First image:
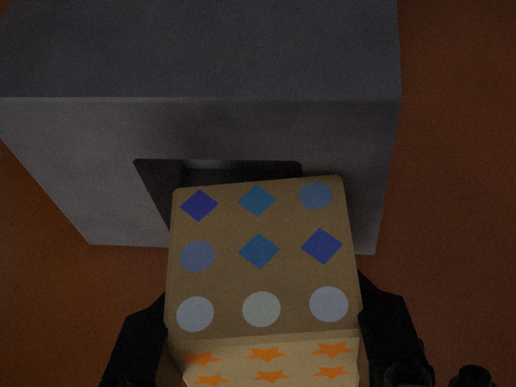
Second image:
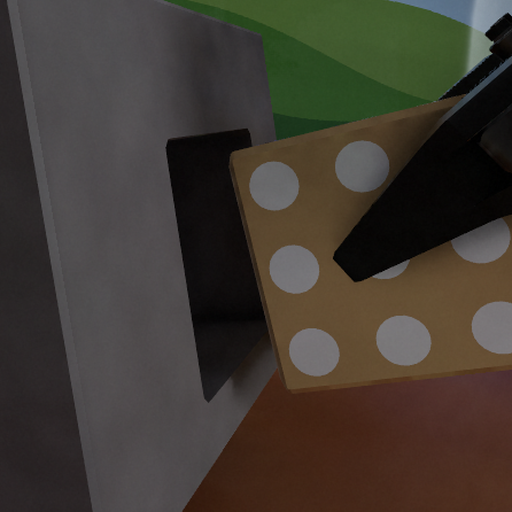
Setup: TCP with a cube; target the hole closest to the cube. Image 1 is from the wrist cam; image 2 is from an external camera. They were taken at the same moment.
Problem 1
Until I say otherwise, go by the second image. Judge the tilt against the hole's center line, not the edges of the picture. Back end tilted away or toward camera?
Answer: away
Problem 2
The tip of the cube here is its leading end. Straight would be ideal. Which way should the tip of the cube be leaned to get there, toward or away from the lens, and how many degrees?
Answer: Away from the lens, 7°
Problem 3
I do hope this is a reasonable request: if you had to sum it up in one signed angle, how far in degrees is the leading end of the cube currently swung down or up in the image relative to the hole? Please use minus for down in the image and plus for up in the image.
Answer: -7°
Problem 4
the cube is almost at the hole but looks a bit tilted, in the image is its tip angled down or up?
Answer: its tip is angled down.
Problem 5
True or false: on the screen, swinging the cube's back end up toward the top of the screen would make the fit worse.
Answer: True
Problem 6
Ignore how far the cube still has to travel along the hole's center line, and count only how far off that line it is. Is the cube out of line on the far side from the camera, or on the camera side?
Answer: On the far side from the camera, 13.4 mm.
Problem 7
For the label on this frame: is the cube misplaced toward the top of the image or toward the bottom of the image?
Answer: Bottom
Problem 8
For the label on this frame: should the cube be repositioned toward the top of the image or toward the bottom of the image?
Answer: Top
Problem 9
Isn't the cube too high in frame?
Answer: No
